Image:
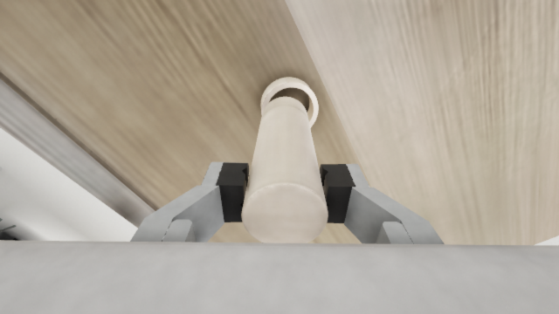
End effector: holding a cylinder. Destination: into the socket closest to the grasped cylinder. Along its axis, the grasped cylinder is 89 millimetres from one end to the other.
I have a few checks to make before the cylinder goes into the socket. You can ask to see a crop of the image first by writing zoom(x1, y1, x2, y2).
zoom(220, 40, 410, 230)
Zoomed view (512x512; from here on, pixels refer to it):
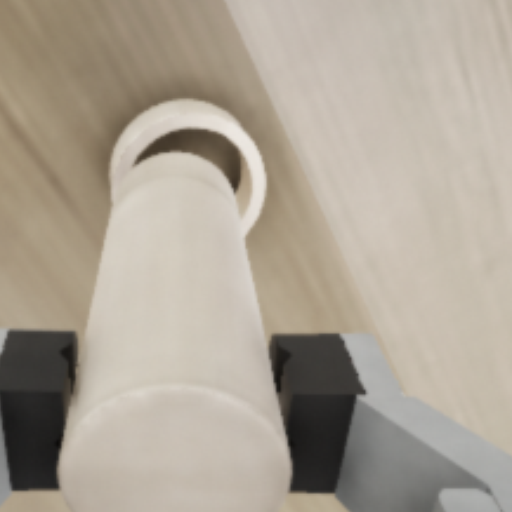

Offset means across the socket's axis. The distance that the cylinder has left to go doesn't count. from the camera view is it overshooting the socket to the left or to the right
to the left

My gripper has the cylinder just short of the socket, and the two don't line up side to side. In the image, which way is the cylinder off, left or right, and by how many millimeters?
Left, 5 mm

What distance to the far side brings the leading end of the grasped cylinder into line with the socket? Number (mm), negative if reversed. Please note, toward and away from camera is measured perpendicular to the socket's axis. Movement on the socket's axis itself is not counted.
2

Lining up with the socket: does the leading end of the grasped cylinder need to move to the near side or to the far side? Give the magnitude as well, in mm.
Far side, 2 mm

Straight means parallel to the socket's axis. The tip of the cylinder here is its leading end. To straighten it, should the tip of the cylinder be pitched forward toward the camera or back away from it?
The tip should be pitched forward toward the camera.

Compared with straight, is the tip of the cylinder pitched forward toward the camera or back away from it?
The tip is pitched back away from the camera.

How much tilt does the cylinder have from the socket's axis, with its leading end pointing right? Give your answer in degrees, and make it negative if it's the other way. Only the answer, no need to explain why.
5.5

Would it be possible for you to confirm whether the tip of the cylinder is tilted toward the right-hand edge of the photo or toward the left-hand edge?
It is tilted toward the right-hand edge.
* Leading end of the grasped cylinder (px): x=174, y=211
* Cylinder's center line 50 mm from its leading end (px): x=176, y=319
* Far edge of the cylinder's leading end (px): x=191, y=265
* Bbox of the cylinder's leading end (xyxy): [113, 151, 235, 266]
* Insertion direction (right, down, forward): [-0.09, -0.51, 0.86]
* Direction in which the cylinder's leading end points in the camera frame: [0.01, -0.51, 0.86]
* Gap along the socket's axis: 15 mm
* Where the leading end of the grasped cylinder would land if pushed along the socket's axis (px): x=167, y=190
